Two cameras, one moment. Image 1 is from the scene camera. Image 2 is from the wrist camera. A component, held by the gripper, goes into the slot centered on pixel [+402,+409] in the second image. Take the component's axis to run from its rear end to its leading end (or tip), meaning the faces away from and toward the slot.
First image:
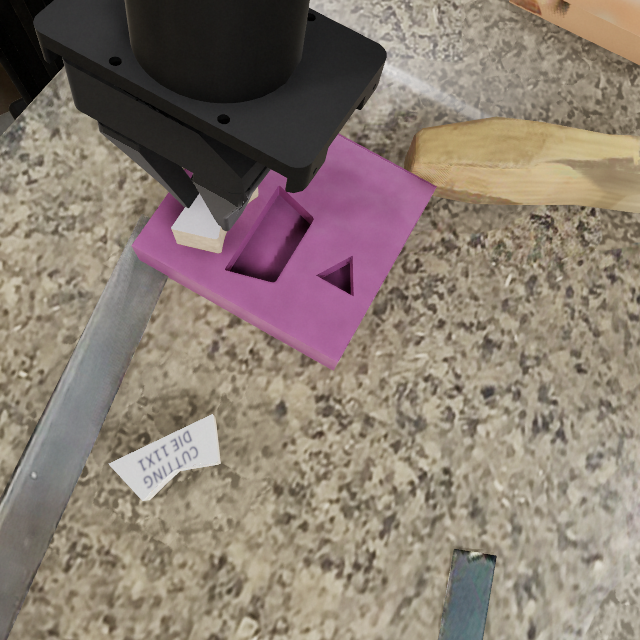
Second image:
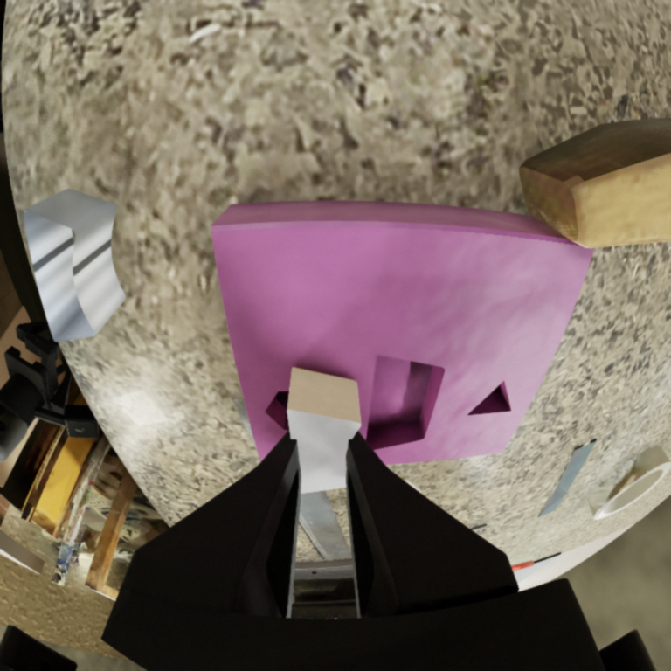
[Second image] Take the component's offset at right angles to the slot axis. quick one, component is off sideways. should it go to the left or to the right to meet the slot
to the right
